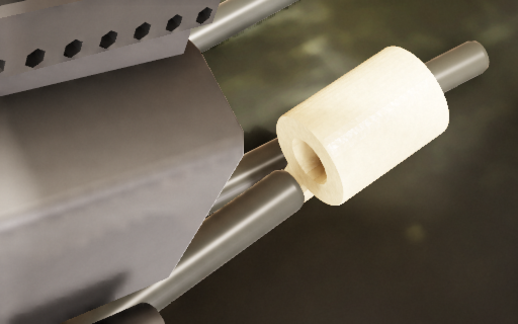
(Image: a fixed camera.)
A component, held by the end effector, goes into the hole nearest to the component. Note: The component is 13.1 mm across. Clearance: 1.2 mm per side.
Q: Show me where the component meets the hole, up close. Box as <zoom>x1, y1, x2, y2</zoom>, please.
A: <zoom>140, 84, 380, 324</zoom>
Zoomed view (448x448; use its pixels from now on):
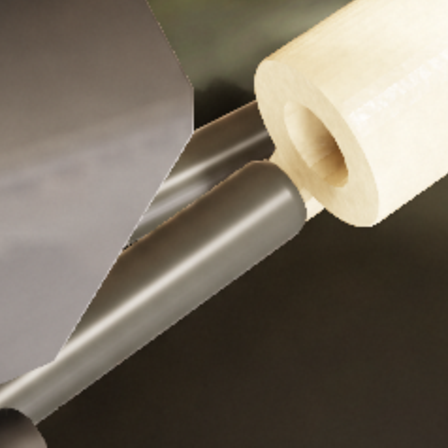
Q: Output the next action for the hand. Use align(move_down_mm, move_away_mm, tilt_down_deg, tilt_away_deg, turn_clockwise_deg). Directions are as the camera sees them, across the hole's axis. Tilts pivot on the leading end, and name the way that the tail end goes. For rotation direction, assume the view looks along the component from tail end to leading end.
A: align(-3.1, -1.5, -1, 1, 0)
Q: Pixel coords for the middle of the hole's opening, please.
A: (315, 144)
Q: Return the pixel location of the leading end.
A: (282, 191)
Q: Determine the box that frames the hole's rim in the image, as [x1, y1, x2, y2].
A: [283, 101, 348, 187]
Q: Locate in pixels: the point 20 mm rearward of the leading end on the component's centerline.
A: (183, 262)
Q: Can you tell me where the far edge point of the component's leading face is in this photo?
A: (270, 199)
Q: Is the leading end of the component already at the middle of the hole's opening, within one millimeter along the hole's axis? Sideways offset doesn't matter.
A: No
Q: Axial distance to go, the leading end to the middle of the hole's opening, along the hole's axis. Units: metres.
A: 0.0083 m
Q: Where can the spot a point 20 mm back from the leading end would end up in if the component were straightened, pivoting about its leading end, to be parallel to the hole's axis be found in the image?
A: (180, 261)
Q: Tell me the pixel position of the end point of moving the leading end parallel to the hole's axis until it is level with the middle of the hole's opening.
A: (323, 163)
